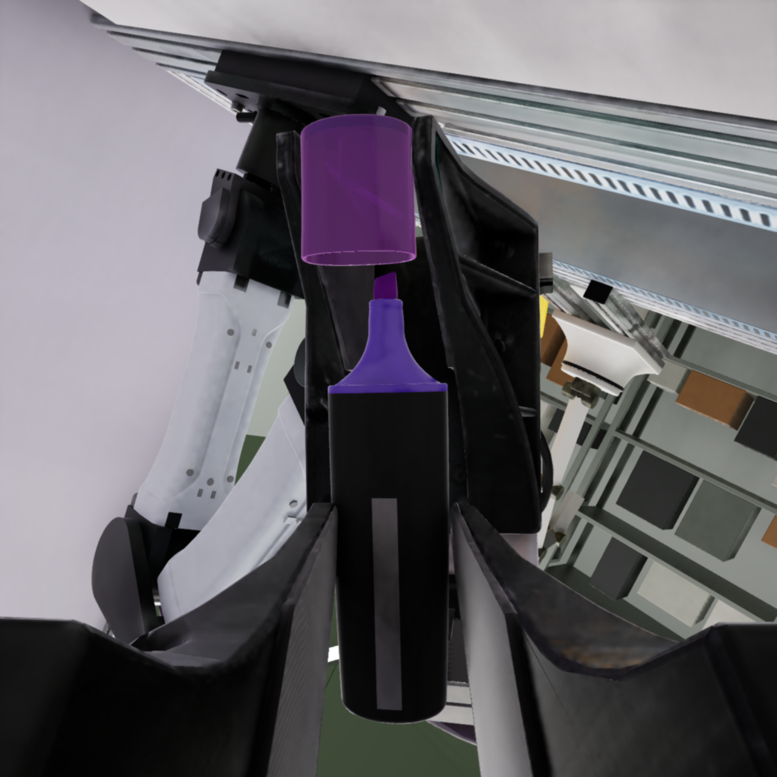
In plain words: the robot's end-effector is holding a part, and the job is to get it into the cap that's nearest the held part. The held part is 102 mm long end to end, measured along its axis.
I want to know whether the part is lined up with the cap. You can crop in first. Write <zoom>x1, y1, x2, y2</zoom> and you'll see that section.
<zoom>280, 240, 530, 490</zoom>
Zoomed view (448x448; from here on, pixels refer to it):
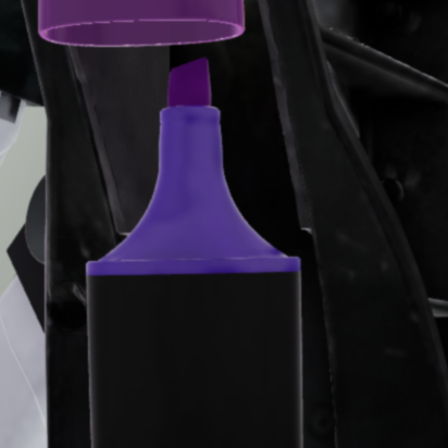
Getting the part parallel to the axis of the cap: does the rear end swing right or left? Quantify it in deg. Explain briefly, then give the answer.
Leading end at (189, 58)
30 mm back along its center line: (194, 291)
If it were straight, that would be at (193, 291)
The difference has a component of 0.7 px right
At about 7.77 px/mm, that's 0.7 / 7.77 = 0.1 mm
Its rear end leans asin(0.1 / 30) = 0° that way
Answer: 0°
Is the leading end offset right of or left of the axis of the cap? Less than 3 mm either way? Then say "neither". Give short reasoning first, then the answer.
Leading end at (189, 58), cap at (141, 33)
Gap along the axis ≈ 3.8 mm
Pushed straight in, it lands at (189, 28)
Its miss has a component of 47.3 px right
Scale that way ≈ 7.7 px/mm
Offset = 47.3 / 7.7 = 6.1 mm
Answer: Right
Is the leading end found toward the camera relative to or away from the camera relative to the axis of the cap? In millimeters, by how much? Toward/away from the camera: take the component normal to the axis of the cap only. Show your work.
Leading end at (189, 58), cap at (141, 33)
Gap along the axis ≈ 3.8 mm
Pushed straight in, it lands at (189, 28)
Its miss has a component of 4.6 px toward the camera
Scale that way ≈ 1.62 px/mm
Offset = 4.6 / 1.62 = 2.8 mm
Answer: 2.8 mm toward
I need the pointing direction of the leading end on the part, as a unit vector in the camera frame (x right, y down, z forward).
[-0.02, -1.00, 0.00]
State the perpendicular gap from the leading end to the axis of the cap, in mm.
6.8
